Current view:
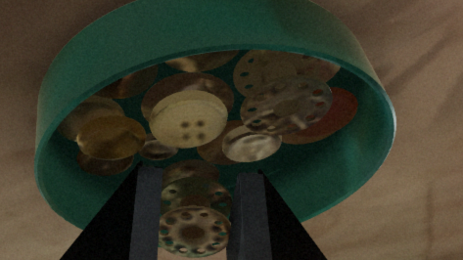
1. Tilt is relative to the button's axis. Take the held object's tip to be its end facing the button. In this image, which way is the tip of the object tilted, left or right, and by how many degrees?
Right, 6 degrees
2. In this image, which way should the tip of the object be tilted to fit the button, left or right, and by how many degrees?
Left, 6 degrees
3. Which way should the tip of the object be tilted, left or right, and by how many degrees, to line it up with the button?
Left, 6 degrees
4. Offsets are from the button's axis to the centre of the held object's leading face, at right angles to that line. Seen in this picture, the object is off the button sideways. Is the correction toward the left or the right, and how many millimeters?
Toward the left, 0.7 mm
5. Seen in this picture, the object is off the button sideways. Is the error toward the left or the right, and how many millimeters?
Toward the right, 0.7 mm
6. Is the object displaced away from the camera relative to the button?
No
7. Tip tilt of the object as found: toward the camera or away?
As found, the tip is tilted 14° away from the camera.
